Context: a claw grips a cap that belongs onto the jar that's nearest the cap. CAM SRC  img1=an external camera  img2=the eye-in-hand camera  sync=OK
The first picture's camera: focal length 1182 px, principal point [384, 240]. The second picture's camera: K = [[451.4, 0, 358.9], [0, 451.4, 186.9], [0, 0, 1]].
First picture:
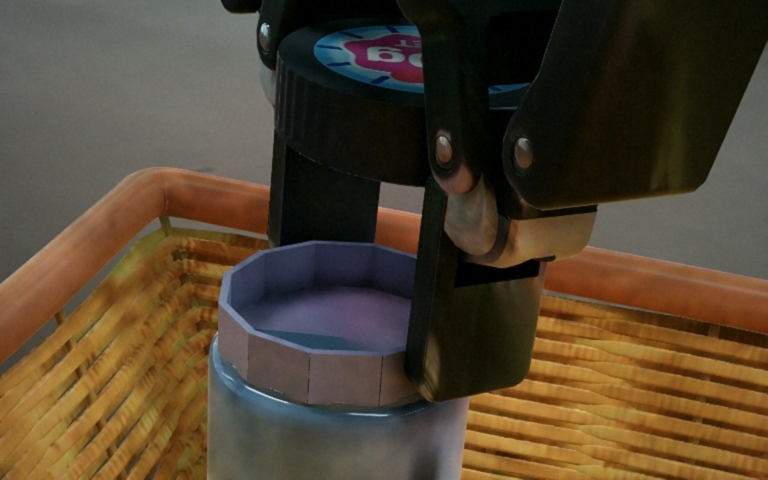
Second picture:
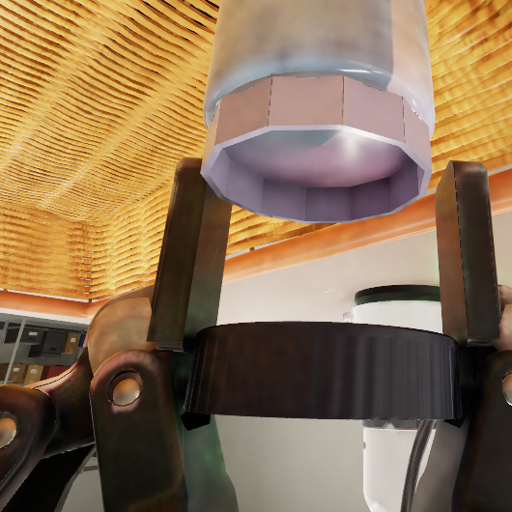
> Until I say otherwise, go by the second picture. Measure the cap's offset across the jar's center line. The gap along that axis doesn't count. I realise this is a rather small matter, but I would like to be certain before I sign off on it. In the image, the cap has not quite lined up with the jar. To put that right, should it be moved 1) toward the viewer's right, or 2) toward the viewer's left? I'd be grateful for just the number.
2
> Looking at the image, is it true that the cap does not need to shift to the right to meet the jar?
Yes
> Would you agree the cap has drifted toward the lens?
No
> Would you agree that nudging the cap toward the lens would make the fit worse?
No
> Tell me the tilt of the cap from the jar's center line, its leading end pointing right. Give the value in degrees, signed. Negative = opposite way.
1
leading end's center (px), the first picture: [420, 131]
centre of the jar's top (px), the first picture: [345, 292]
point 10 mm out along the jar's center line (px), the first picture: [348, 241]
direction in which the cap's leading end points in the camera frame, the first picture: [-0.09, 0.90, 0.43]
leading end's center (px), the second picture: [328, 339]
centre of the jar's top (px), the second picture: [318, 185]
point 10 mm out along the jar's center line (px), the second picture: [316, 232]
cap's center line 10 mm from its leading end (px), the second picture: [326, 392]
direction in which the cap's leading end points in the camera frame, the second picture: [0.02, -0.91, 0.42]
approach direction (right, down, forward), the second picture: [0.00, -0.91, 0.42]
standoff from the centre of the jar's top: 28.2 mm
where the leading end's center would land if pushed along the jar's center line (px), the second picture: [332, 211]
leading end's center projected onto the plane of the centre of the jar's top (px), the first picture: [407, 274]
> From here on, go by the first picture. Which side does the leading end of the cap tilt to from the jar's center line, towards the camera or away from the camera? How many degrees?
away, 1°
